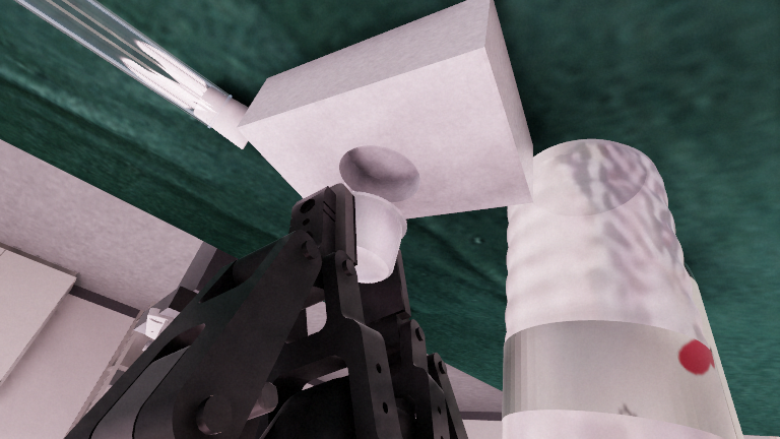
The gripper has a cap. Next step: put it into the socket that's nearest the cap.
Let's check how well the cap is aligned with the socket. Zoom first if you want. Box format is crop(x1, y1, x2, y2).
crop(280, 120, 450, 290)
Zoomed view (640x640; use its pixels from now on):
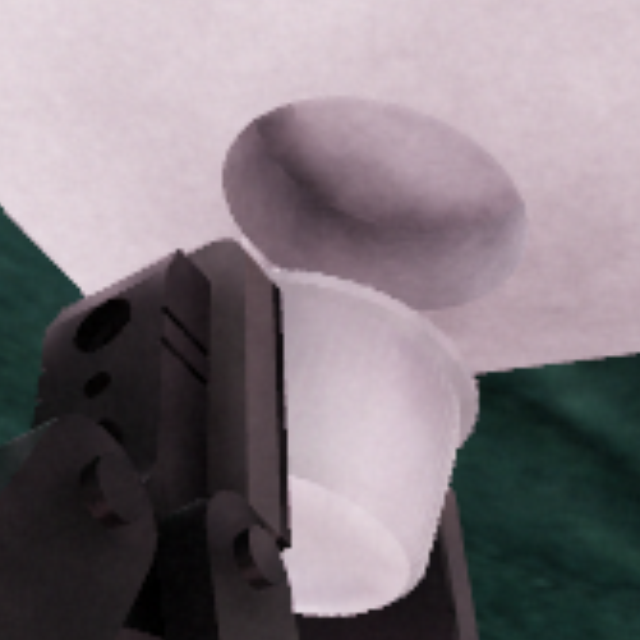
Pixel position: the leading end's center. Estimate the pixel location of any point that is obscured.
(324, 374)
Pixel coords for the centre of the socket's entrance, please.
(373, 212)
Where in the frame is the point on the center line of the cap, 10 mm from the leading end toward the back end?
(301, 448)
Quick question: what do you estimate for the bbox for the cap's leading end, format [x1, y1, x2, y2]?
[173, 269, 478, 463]
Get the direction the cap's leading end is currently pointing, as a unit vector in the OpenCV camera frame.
[0.21, -0.79, 0.58]
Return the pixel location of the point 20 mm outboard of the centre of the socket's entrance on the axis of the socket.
(333, 351)
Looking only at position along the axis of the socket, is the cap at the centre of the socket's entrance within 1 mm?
No
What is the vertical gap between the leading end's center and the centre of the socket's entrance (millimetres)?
19
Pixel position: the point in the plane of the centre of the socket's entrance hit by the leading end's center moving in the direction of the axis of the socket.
(363, 242)
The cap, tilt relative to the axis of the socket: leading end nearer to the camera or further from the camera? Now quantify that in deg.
1° further
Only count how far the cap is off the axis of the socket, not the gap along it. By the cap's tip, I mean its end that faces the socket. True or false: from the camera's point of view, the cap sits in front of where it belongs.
False
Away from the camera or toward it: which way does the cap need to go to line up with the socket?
toward
